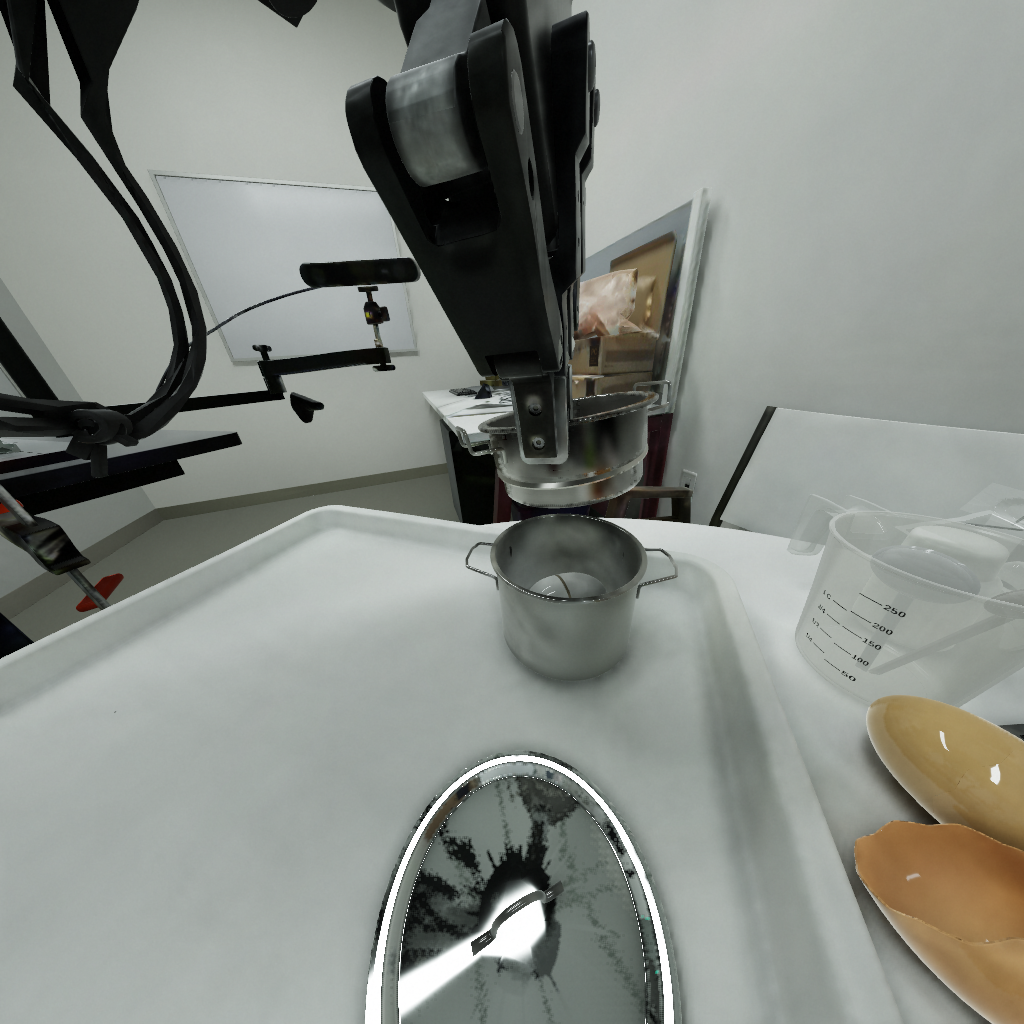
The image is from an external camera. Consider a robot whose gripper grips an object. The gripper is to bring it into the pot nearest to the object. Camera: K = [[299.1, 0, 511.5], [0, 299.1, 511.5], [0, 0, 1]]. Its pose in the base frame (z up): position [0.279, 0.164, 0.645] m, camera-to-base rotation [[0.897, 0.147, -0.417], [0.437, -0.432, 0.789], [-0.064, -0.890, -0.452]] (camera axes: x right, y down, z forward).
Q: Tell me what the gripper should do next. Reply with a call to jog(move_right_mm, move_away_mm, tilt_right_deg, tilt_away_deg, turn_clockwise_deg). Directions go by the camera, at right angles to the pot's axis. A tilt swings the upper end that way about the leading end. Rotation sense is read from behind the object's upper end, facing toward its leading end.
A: jog(-2.6, -17.6, 7, -2, 0)
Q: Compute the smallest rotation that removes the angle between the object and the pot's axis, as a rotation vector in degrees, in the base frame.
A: [0, 8, 0]
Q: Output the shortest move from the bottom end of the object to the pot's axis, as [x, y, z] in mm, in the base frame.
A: [2.3, -17.6, 0.0]
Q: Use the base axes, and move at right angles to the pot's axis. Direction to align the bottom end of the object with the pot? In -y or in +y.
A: -y
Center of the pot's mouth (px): [565, 547]
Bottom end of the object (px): [571, 482]
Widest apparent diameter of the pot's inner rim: 147 px
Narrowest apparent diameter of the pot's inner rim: 82 px
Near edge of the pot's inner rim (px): [563, 597]
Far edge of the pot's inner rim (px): [566, 514]
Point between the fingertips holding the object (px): [548, 454]
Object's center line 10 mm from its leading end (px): [569, 467]
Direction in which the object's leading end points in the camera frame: [0.19, 0.90, 0.40]
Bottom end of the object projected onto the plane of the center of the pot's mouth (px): [569, 533]
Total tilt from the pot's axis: 8°
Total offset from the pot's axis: 17.8 mm
